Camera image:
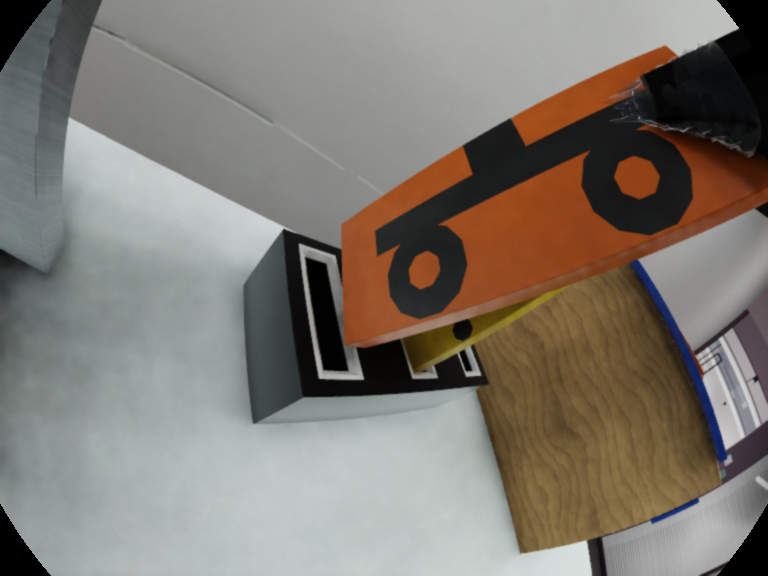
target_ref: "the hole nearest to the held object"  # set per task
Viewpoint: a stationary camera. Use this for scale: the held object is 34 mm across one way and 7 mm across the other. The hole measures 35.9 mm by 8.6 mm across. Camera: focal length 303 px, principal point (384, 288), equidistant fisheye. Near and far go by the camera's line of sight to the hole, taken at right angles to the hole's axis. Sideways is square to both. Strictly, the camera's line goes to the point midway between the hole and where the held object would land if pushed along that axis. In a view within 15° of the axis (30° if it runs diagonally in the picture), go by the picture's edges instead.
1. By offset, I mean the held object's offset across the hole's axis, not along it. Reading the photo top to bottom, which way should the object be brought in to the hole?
Toward the bottom
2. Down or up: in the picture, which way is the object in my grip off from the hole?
up
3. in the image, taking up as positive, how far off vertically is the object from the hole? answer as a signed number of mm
+1 mm
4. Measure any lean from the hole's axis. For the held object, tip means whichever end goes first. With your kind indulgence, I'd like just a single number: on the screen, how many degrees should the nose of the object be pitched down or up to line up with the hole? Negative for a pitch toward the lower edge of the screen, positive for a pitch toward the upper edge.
-10°
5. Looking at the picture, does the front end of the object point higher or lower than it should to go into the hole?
higher
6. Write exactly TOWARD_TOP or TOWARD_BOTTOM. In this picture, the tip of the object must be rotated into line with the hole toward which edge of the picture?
TOWARD_BOTTOM
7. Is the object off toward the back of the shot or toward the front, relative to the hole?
Toward the back
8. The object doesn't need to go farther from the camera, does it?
No, it doesn't.
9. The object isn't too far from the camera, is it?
Yes, it is.
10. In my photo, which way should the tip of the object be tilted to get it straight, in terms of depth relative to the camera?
Toward the camera
